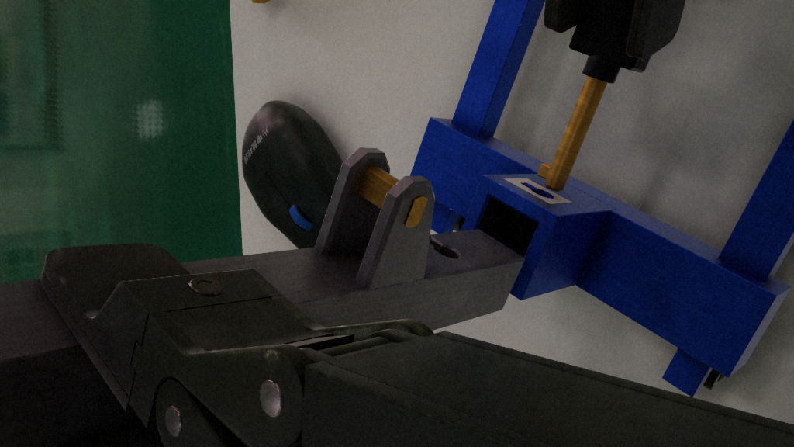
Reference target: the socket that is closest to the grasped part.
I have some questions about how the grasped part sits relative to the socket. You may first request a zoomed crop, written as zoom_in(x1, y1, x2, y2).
zoom_in(290, 80, 610, 400)
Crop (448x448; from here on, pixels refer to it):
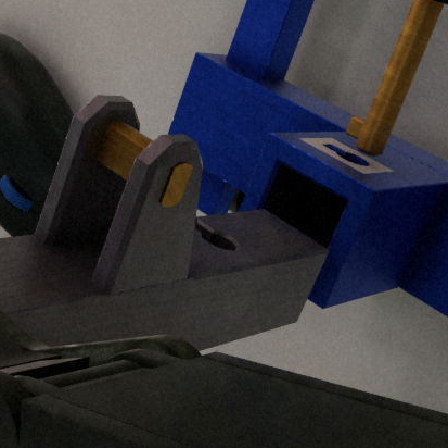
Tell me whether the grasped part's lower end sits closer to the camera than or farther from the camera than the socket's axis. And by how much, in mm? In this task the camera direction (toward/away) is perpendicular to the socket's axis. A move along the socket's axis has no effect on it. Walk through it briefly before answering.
Leading end at (280, 265), socket at (295, 219)
Gap along the axis ≈ 11.1 mm
Pushed straight in, it lands at (305, 260)
Its miss has a component of 2.7 px closer to the camera
Scale that way ≈ 3.51 px/mm
Offset = 2.7 / 3.51 = 0.8 mm
=> closer, 0.8 mm
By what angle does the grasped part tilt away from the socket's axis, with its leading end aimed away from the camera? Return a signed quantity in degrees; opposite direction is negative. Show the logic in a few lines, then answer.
Leading end at (280, 265)
50 mm back along its center line: (140, 293)
If it were straight, that would be at (137, 294)
The difference has a component of 3.2 px closer to the camera
At about 3.81 px/mm, that's 3.2 / 3.81 = 0.8 mm
Its tail end leans asin(0.8 / 50) = 1° that way, so its leading end points farther from the camera
=> +1
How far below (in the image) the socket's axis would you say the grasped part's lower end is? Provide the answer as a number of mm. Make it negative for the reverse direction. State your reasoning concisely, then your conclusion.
Leading end at (280, 265), socket at (295, 219)
Gap along the axis ≈ 11.1 mm
Pushed straight in, it lands at (305, 260)
Its miss has a component of 41.6 px down in the image
Scale that way ≈ 4.14 px/mm
Offset = 41.6 / 4.14 = 10.0 mm
=> +10.0
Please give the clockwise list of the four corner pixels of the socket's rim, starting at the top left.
(277, 160), (347, 200), (313, 279), (247, 236)
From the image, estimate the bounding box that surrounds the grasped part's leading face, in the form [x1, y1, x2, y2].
[233, 207, 331, 324]
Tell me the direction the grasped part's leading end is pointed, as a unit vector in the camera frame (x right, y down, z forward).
[0.64, -0.06, 0.76]
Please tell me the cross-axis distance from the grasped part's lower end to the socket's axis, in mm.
10.1 mm
